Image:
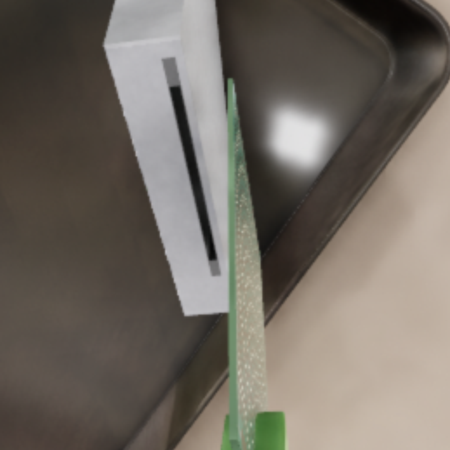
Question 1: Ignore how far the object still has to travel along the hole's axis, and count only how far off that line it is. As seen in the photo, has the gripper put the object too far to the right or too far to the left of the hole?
It has put it too far to the right.
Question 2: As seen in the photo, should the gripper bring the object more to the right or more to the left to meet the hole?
It should bring it more to the left.
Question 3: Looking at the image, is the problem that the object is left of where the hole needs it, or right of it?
It's right of it.
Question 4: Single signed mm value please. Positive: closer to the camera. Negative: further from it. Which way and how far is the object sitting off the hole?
6.9
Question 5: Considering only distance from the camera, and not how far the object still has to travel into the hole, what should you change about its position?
Move it farther from the camera
